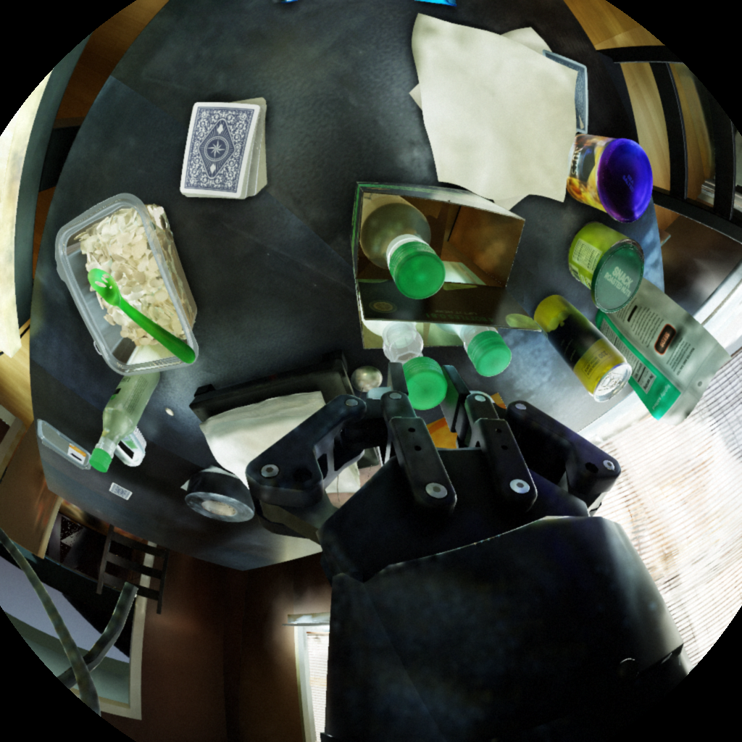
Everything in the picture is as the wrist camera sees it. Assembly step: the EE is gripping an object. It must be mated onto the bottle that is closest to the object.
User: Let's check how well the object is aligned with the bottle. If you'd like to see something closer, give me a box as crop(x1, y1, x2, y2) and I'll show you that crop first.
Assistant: crop(380, 320, 480, 420)
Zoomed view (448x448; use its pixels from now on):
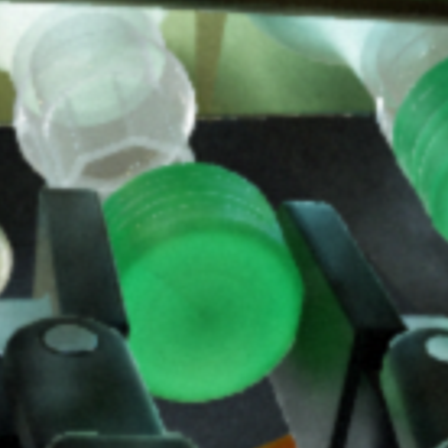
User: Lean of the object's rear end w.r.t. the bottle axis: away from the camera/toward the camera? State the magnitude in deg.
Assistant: toward, 15.5°
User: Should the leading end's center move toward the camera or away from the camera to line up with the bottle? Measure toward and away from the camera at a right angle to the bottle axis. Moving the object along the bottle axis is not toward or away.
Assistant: toward
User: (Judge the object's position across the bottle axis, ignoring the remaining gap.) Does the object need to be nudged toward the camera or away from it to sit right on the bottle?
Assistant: Toward it
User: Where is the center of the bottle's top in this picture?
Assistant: (131, 197)
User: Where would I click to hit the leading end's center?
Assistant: (179, 247)
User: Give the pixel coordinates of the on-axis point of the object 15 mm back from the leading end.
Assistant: (199, 305)
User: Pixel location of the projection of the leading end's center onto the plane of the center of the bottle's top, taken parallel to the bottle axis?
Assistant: (170, 217)
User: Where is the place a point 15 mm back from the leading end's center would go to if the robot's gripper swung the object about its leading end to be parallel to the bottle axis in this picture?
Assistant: (207, 330)
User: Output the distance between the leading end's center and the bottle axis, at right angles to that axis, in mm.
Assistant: 6.8 mm
